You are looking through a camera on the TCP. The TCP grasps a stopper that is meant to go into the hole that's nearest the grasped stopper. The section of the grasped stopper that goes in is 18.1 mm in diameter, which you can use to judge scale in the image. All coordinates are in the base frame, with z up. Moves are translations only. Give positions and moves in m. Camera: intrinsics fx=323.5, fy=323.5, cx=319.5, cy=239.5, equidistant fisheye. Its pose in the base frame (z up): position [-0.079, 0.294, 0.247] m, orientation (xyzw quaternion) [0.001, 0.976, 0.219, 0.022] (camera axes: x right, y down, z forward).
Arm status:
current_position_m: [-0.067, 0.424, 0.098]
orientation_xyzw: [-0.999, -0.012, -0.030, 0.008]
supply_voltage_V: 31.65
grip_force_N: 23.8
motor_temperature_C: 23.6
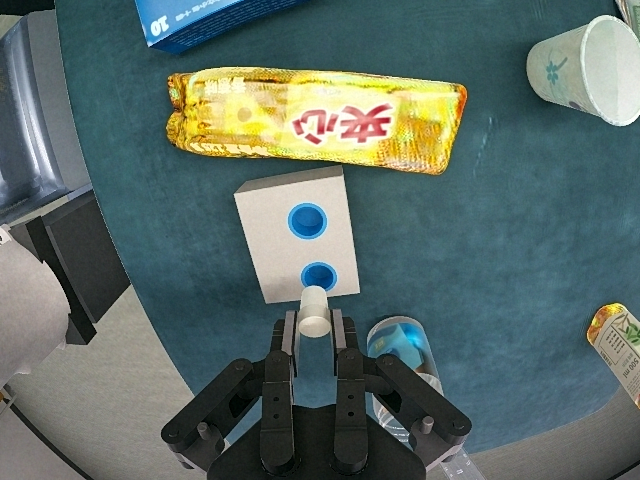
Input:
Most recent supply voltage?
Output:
31.65 V
